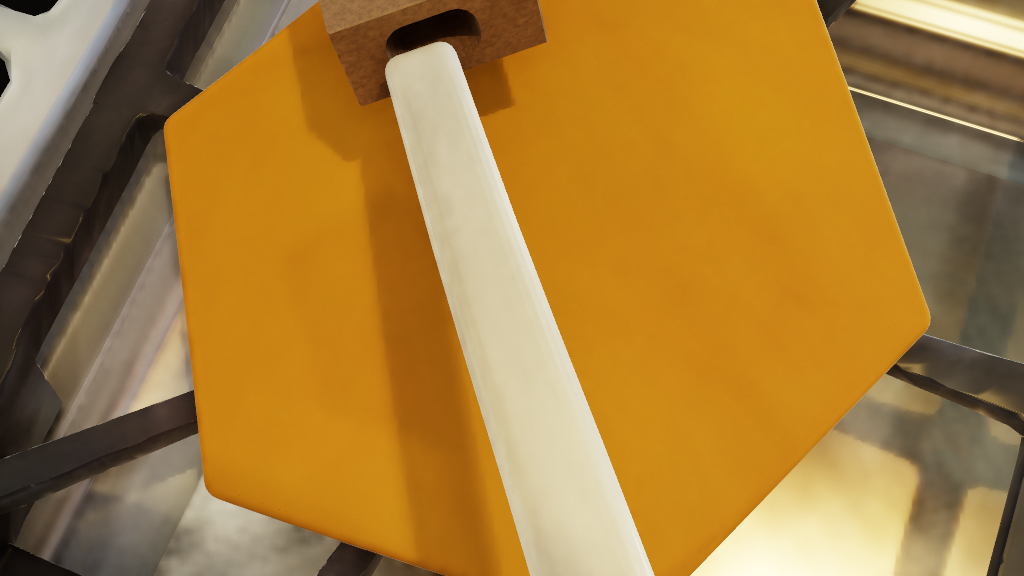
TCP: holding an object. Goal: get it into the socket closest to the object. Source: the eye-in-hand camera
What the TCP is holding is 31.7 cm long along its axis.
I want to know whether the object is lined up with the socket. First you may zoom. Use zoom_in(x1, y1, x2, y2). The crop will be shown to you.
zoom_in(230, 0, 580, 350)
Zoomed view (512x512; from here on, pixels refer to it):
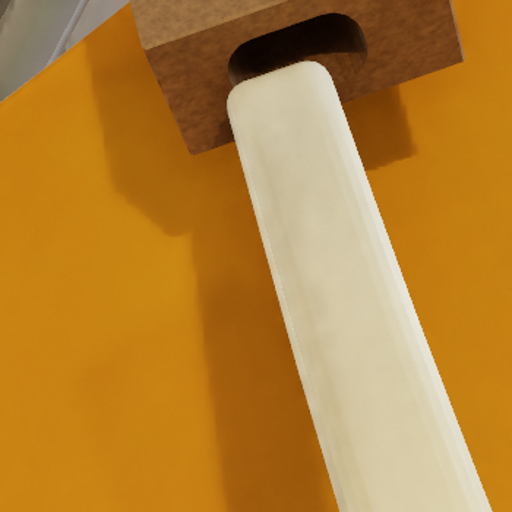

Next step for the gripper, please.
Swing the object's rear end 10° away from the camera, pivoting on its leading end. Move the object 4.0 mm right and 2.2 mm away from the camera. Then guide it straight in.

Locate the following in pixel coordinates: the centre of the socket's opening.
[298, 60]

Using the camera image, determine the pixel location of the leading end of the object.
[276, 85]

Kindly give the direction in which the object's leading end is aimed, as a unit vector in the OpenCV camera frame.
[-0.23, -0.68, 0.69]

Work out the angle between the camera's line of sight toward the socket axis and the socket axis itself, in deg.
44°

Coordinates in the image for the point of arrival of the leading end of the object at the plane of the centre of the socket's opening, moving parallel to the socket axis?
[267, 59]

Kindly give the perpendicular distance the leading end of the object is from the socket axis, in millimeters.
4.6 mm
